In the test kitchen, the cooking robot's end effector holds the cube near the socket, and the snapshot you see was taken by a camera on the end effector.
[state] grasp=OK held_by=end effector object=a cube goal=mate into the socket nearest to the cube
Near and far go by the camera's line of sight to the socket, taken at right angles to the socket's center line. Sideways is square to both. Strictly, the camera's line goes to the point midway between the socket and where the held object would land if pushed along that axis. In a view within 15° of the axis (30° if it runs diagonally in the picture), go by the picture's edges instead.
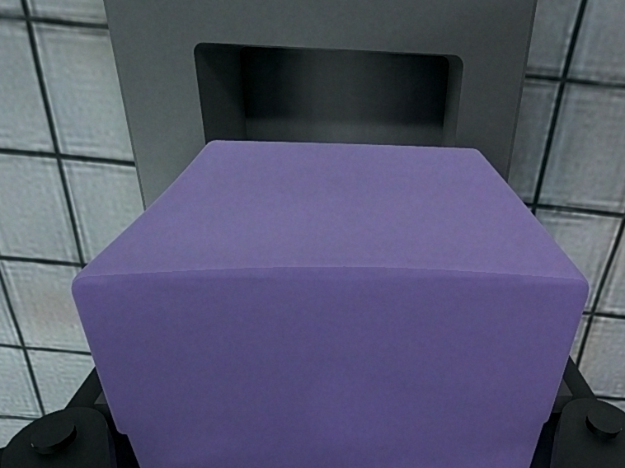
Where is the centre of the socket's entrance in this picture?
(330, 180)
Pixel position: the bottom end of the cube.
(347, 259)
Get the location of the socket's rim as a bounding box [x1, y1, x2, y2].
[192, 39, 464, 291]
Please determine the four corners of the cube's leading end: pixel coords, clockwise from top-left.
(206, 137), (481, 146), (449, 347), (240, 349)
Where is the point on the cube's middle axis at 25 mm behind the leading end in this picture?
(346, 308)
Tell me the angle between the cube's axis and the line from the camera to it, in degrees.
29
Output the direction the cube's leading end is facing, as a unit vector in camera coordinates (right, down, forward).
[-0.08, -0.53, 0.85]
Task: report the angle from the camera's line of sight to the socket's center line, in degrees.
16
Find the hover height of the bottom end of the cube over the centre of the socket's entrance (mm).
9.7
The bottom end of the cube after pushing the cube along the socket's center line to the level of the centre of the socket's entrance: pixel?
(350, 246)
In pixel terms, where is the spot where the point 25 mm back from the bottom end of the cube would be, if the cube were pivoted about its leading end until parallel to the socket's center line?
(336, 299)
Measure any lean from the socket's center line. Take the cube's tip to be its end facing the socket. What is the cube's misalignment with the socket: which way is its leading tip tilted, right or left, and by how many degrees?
Left, 7 degrees
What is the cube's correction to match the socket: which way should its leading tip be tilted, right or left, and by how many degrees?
Right, 7 degrees
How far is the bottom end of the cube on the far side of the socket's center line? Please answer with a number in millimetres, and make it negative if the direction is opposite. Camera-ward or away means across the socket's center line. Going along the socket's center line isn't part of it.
17.5
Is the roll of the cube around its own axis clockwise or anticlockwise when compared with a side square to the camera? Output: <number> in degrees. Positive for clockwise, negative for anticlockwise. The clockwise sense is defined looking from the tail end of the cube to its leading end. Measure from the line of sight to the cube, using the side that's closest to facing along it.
-1
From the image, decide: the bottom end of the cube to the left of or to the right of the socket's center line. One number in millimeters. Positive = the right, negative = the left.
12.9
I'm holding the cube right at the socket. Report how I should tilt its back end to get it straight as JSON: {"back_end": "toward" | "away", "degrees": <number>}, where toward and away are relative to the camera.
{"back_end": "toward", "degrees": 4}
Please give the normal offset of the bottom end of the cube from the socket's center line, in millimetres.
21.7
